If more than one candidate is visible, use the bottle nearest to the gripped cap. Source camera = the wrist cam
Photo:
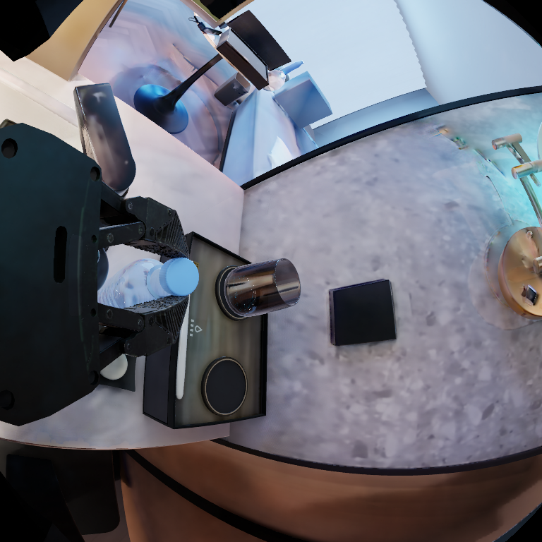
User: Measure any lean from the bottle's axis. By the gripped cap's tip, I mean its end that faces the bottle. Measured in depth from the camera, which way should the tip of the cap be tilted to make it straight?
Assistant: Toward the camera
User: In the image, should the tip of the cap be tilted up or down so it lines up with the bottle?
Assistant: down
